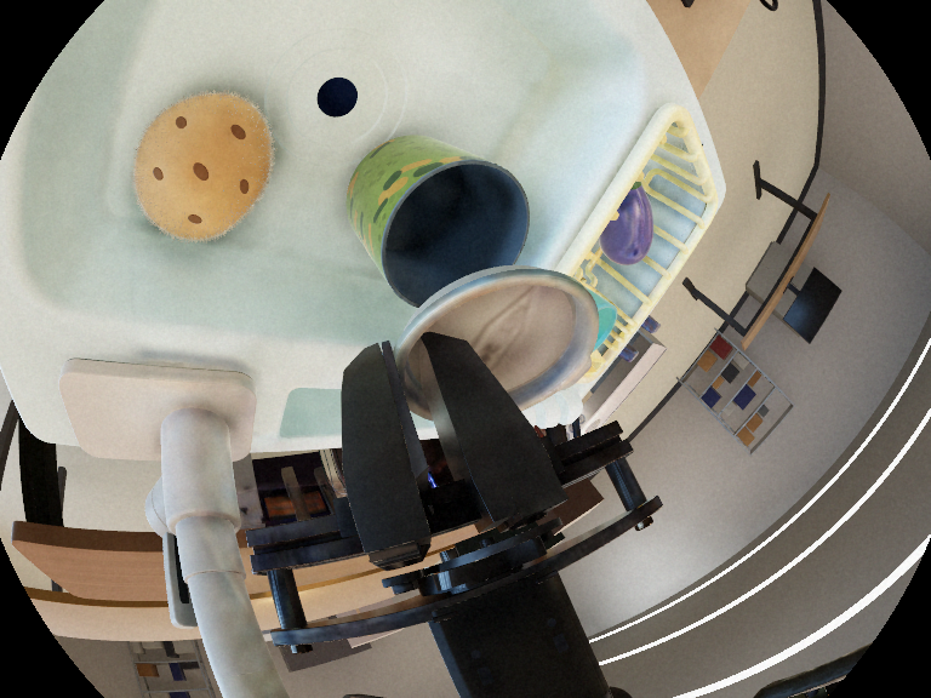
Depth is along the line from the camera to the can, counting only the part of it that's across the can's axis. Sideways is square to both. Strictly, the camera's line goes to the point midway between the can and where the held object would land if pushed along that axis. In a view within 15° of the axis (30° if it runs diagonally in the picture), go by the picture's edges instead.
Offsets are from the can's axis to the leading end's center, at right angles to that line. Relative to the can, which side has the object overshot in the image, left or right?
Left

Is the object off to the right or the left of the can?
It's off to the left.

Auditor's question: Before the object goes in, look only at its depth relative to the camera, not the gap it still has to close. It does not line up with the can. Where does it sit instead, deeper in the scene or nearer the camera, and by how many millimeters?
Deeper in the scene, 4.4 mm

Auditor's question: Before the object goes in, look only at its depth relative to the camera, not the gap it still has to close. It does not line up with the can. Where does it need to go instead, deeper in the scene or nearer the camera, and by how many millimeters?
Nearer the camera, 4.4 mm

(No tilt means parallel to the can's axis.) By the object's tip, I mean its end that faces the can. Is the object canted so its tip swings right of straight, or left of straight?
Right
